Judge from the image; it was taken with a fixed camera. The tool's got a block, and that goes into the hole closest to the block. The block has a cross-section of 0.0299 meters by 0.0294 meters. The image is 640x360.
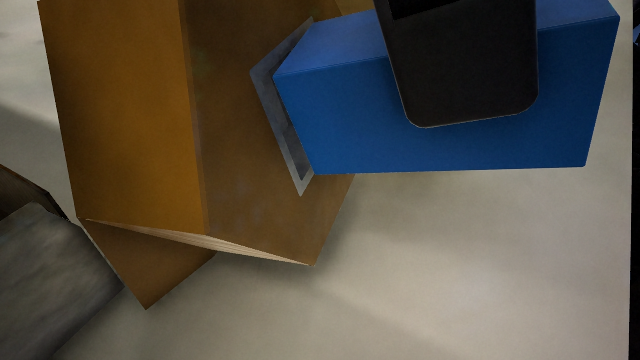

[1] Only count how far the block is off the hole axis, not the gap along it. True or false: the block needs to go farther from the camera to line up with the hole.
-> True

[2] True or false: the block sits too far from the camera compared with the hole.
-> False

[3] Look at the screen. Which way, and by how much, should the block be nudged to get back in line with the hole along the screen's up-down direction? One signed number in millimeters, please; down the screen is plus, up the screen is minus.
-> +1.6 mm

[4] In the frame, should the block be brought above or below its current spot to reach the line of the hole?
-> Below

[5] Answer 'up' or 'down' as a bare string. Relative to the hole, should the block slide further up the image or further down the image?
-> down

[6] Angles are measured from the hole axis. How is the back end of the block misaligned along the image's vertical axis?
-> Tilted up

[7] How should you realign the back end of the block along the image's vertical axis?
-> Tilt it down

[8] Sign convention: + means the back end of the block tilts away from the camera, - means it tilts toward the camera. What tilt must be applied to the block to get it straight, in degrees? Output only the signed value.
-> -2.0

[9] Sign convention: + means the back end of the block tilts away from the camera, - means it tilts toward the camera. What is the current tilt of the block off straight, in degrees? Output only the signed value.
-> +2.0

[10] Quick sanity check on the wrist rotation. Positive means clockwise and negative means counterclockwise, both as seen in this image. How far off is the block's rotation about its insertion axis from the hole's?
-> -3.8°

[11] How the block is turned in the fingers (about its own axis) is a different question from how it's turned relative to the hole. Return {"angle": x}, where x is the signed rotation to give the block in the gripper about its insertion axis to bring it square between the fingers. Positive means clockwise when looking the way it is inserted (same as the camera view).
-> {"angle": 3.3}
